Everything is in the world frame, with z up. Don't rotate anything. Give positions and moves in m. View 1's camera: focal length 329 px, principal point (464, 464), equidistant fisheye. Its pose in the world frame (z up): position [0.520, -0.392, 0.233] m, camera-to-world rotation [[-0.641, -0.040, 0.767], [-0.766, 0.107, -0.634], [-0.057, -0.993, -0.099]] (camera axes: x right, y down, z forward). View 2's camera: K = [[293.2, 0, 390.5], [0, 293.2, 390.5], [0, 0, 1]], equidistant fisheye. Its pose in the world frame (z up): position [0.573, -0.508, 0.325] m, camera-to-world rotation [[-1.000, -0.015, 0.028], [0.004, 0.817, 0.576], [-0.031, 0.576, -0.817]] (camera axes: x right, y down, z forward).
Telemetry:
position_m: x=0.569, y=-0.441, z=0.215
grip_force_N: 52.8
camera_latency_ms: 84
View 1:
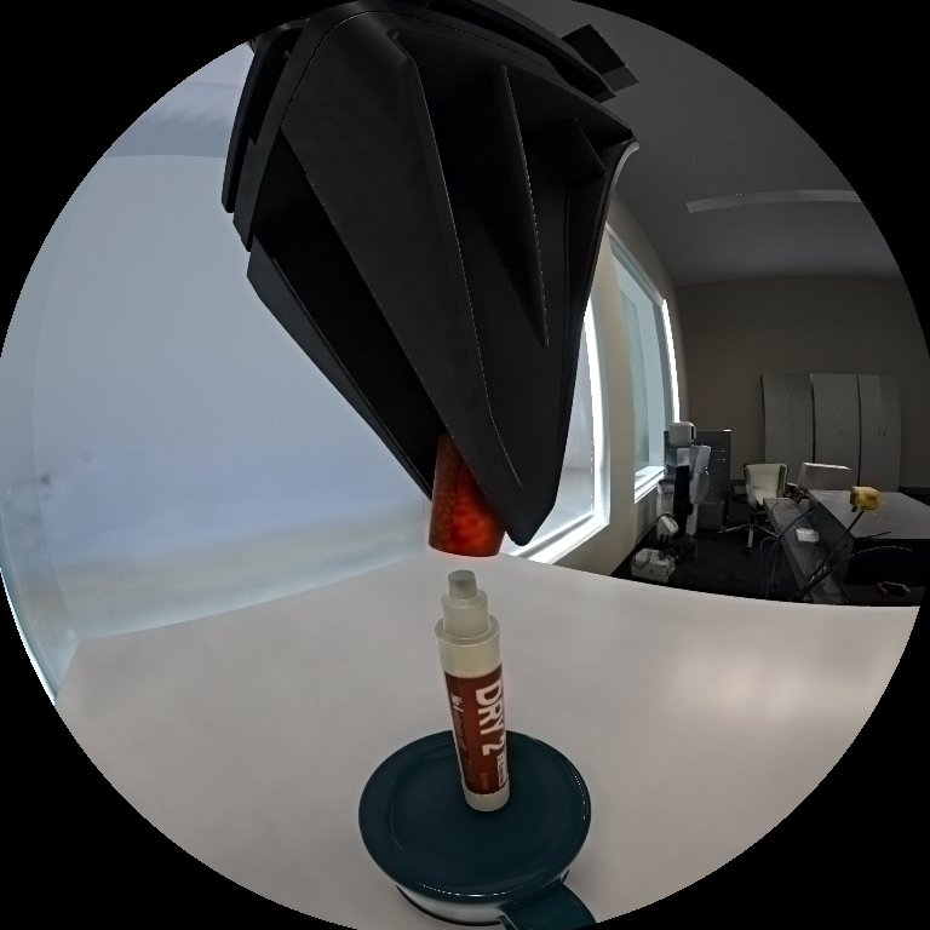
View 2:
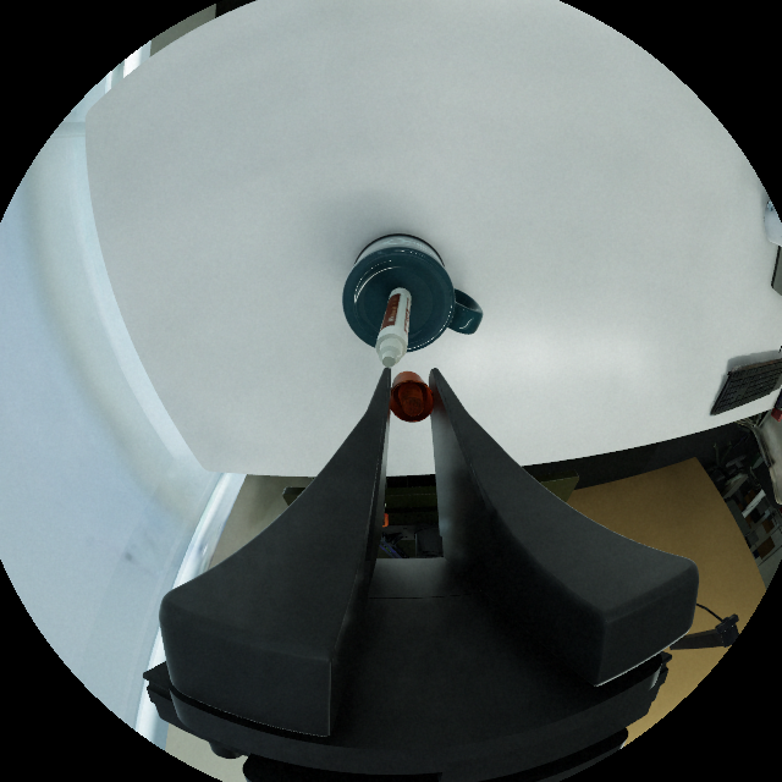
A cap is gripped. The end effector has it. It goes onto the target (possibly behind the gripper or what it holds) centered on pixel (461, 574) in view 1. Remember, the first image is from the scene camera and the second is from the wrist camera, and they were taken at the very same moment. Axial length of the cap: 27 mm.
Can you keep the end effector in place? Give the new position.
x=0.569, y=-0.441, z=0.215
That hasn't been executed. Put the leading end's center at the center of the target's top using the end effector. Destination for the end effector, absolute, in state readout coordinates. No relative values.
x=0.579, y=-0.447, z=0.204
